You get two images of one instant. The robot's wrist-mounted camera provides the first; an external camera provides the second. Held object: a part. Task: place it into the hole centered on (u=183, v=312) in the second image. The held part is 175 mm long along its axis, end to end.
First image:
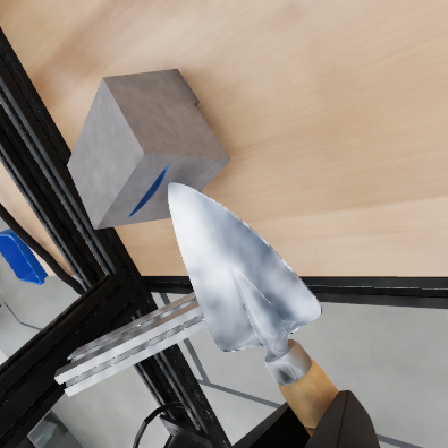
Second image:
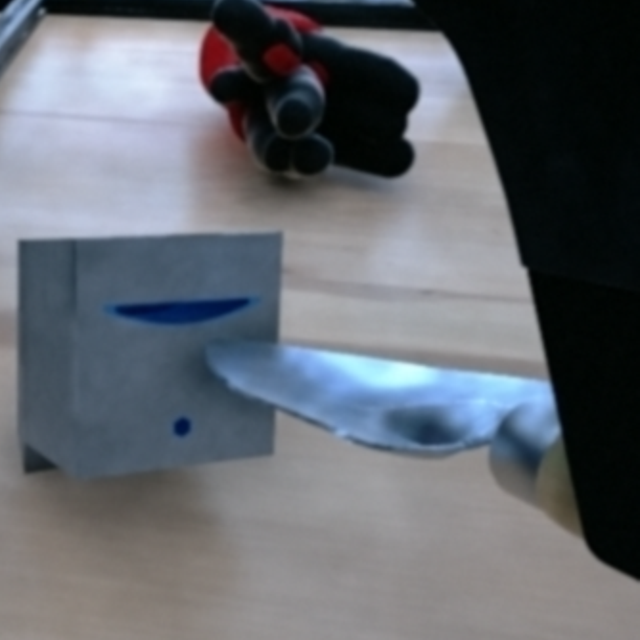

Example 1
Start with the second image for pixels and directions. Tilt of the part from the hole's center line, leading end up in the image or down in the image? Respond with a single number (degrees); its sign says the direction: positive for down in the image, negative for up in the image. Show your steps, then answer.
Leading end at (215, 340)
50 mm back along its center line: (377, 409)
If it were straight, that would be at (375, 372)
The difference has a component of 36.4 px down in the image
At about 6.18 px/mm, that's 36.4 / 6.18 = 5.9 mm
Its back end leans asin(5.9 / 50) = 7° that way, so its leading end points up in the image
=> -7

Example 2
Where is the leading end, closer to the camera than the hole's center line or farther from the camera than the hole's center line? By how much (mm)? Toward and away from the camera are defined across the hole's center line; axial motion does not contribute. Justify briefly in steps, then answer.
The second image: leading end at (215, 340), hole at (183, 312)
The first image: leading end at (169, 183), hole at (149, 194)
Let g be the gap along the axis, d the offset away from the second image's camera, and s the offset downward in the second image
s ≈ 4.5 mm
In the second image it looks 7.9 mm out along the axis: 0.48 g + 0.88 d - 0.02 s = 7.9
In the first image it looks -0.4 mm out along the axis: 0.89 g - 0.25 d + 0.38 s = -0.4
Solving: g = 0.2 mm, d = 9.0 mm
=> Farther, 9.0 mm

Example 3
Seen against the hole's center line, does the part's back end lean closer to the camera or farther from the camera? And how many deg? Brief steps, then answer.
Leading end at (215, 340)
50 mm back along its center line: (377, 409)
If it were straight, that would be at (375, 372)
The difference has a component of 11.9 px farther from the camera
At about 4.92 px/mm, that's 11.9 / 4.92 = 2.4 mm
Its back end leans asin(2.4 / 50) = 3° that way, so its leading end points closer to the camera
=> Farther, 3 deg
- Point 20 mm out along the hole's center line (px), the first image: (169, 233)
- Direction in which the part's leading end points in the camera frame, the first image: [-0.56, -0.80, 0.23]
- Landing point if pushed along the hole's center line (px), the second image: (215, 339)
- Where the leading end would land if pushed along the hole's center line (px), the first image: (169, 183)

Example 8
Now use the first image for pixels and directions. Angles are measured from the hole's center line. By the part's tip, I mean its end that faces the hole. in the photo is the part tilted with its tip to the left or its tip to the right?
left

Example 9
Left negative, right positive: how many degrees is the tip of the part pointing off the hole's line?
-6°
